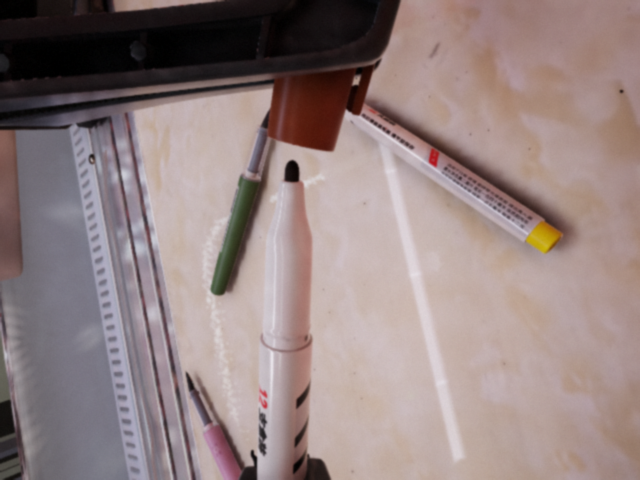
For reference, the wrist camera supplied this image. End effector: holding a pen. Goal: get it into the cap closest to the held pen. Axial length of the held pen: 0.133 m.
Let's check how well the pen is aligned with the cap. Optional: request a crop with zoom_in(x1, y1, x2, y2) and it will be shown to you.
zoom_in(170, 120, 400, 350)
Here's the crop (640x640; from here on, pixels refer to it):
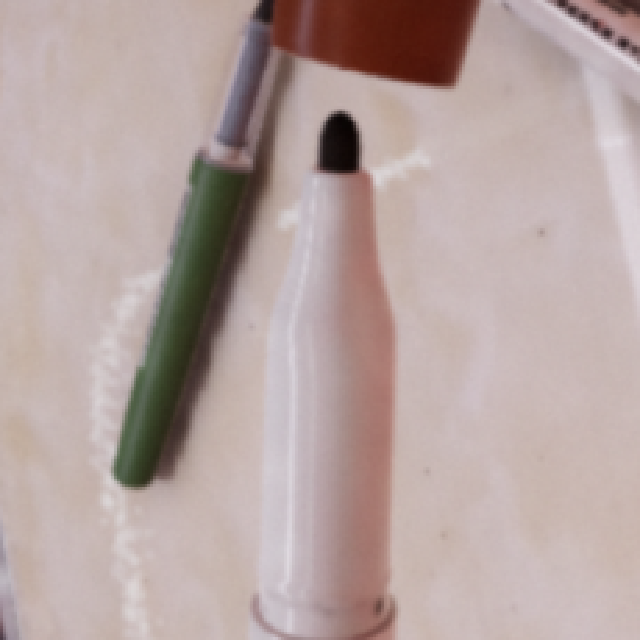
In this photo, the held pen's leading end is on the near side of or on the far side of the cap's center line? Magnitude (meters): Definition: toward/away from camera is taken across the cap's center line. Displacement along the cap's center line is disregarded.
Can't tell exactly from this view: probably between 0.0010 m to the far side and 0.0110 m to the far side. I'd look again from closer, or from another side.
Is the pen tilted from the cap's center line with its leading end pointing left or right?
left
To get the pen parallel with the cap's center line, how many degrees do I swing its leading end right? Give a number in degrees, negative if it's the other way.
9.7
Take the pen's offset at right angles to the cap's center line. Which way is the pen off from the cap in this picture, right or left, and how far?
Left, 0.7 mm
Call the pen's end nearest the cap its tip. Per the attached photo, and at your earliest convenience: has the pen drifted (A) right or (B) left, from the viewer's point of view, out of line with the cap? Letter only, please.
B
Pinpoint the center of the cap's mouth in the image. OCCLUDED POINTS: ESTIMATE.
(363, 67)
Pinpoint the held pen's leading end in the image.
(340, 111)
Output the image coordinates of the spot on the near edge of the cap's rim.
(362, 73)
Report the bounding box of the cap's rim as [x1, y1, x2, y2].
[280, 47, 445, 87]
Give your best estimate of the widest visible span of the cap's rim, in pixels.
169
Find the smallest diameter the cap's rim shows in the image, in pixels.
11
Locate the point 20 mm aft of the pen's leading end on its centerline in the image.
(330, 427)
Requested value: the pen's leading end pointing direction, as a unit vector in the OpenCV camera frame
[0.05, -0.95, -0.30]
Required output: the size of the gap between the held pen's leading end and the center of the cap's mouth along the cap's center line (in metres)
0.0030
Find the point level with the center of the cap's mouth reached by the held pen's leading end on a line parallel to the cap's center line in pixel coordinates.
(351, 60)
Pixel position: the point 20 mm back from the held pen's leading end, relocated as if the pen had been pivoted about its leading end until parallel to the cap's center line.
(276, 422)
